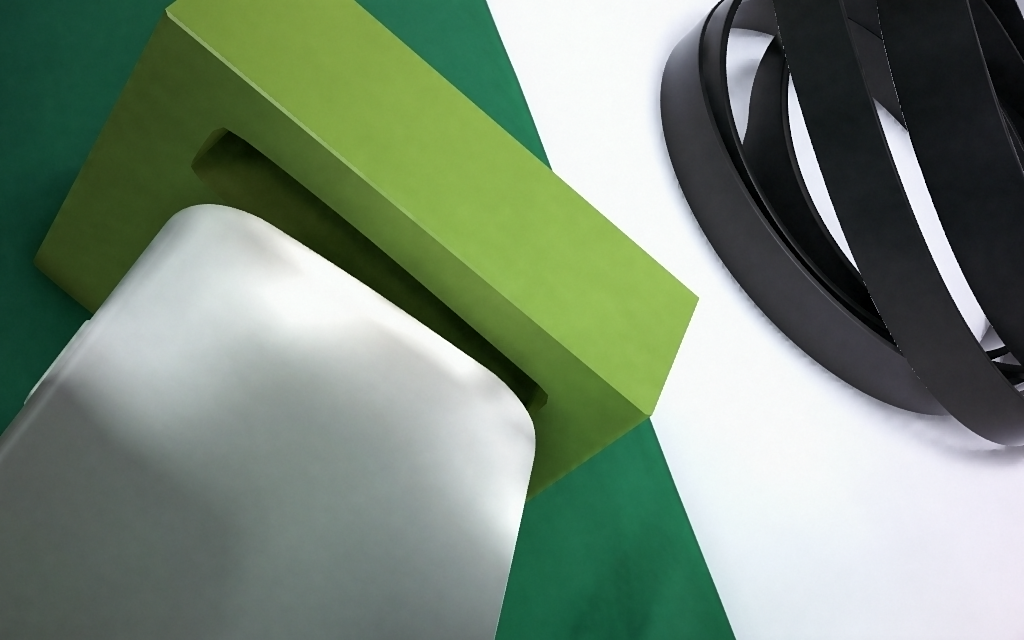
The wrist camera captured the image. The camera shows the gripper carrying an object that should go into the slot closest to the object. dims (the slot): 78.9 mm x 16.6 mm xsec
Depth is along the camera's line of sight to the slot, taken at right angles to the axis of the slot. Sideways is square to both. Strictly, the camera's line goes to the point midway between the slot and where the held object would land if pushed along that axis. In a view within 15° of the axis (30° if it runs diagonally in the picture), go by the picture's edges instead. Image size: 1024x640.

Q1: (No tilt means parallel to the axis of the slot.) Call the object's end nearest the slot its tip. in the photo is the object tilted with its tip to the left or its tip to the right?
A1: left
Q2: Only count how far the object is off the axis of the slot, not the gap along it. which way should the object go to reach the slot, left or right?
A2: left
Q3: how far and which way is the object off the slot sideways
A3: 2.3 mm right
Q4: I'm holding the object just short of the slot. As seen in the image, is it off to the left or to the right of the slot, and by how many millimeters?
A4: To the right, 2.3 mm
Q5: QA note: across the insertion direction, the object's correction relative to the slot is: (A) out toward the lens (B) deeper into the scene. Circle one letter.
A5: B
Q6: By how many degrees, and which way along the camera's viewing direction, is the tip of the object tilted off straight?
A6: 10° away from the camera
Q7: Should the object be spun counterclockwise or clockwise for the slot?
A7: Clockwise
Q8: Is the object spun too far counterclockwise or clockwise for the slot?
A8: Counterclockwise
